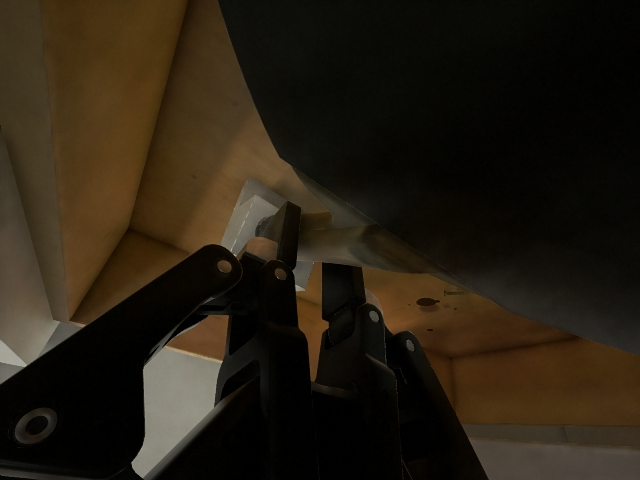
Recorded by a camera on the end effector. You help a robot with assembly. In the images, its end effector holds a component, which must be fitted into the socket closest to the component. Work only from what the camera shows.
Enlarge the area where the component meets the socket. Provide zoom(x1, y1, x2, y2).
zoom(150, 50, 480, 380)
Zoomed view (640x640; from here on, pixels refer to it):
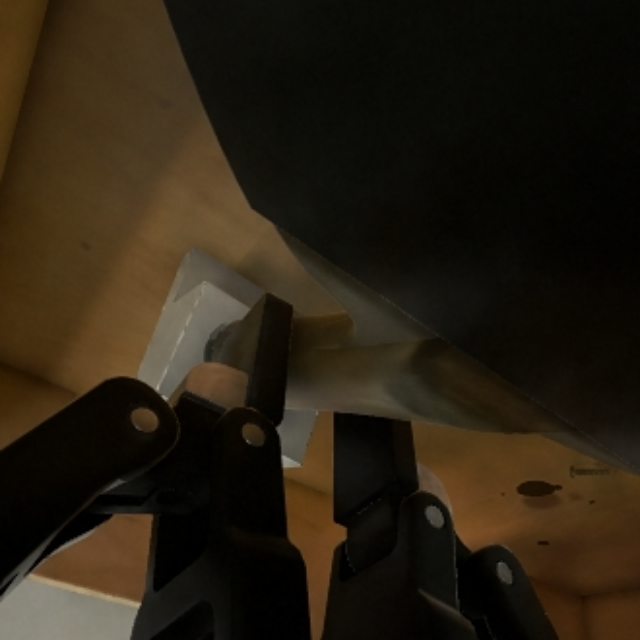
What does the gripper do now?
Swing the component's back end 8° toward the top of the picture and 11° further from the camera, pivoting on its leading end. Then push it straight in.
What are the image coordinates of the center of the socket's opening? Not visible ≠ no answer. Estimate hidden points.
(254, 367)
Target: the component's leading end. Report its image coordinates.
(262, 364)
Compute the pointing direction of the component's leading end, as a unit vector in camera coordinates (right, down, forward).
[-0.49, -0.01, 0.87]
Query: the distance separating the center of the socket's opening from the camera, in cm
17.6 cm
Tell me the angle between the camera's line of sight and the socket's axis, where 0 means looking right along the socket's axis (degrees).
32°
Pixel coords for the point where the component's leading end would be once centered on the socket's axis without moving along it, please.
(262, 364)
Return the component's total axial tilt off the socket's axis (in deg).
14°
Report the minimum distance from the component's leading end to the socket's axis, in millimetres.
0.1 mm
